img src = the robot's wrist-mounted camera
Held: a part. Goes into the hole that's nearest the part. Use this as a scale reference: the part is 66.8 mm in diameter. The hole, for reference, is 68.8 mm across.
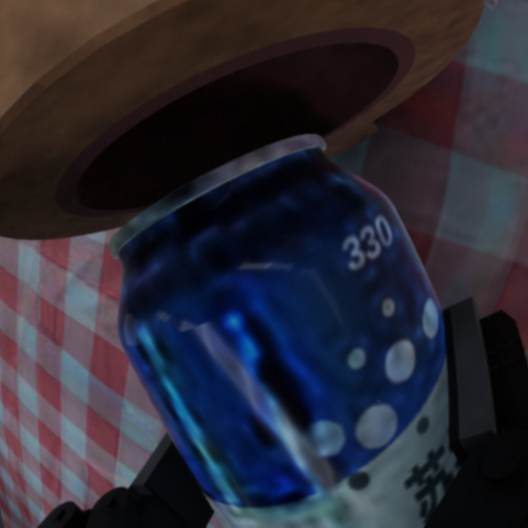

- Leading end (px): (216, 195)
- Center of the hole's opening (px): (243, 142)
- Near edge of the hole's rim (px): (230, 73)
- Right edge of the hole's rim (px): (390, 82)
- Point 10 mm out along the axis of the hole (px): (263, 187)
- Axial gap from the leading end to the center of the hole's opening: 5.9 mm
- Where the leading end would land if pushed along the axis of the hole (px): (206, 172)
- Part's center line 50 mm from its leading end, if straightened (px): (296, 396)
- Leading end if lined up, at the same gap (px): (255, 169)
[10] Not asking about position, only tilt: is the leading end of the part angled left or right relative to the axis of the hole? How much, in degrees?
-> Left, 5°
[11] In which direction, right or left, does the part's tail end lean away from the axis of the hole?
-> Right
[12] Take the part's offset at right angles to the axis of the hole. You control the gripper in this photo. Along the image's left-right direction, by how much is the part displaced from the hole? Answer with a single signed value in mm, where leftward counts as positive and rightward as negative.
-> +9.8 mm
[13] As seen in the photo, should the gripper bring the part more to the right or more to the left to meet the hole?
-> It should bring it more to the right.
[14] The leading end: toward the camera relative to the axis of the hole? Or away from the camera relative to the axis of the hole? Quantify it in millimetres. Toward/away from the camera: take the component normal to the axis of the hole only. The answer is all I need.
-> Away, 12.1 mm
